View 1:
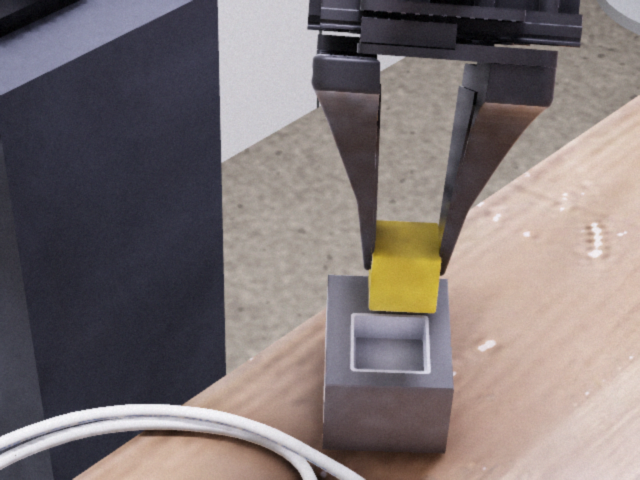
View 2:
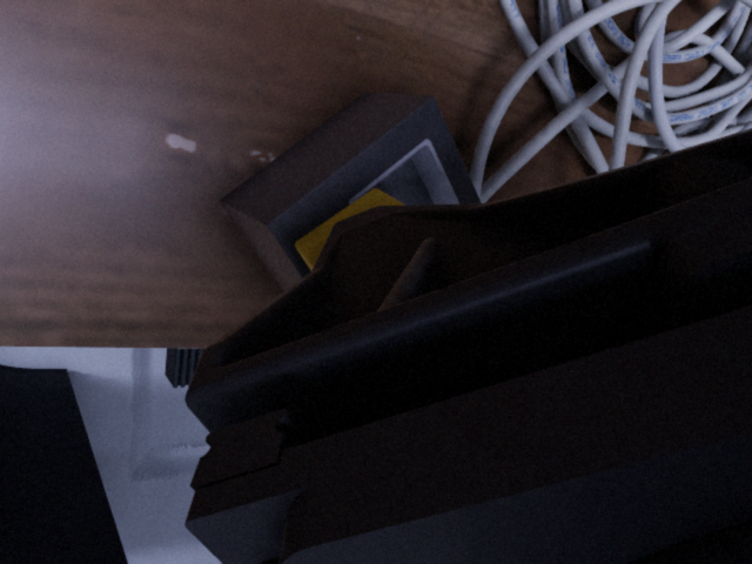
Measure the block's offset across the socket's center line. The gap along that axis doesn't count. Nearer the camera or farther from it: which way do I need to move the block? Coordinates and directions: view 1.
Nearer the camera.
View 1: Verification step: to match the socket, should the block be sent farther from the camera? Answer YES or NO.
NO
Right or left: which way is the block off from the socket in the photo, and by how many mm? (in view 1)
Right, 2.5 mm
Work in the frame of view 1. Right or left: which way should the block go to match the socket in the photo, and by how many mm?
Left, 2.5 mm
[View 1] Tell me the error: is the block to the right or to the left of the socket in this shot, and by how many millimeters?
To the right, 2.5 millimeters
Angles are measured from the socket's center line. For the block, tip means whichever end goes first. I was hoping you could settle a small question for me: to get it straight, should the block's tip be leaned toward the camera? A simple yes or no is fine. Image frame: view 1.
No
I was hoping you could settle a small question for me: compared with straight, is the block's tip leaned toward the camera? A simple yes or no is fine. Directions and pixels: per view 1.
Yes
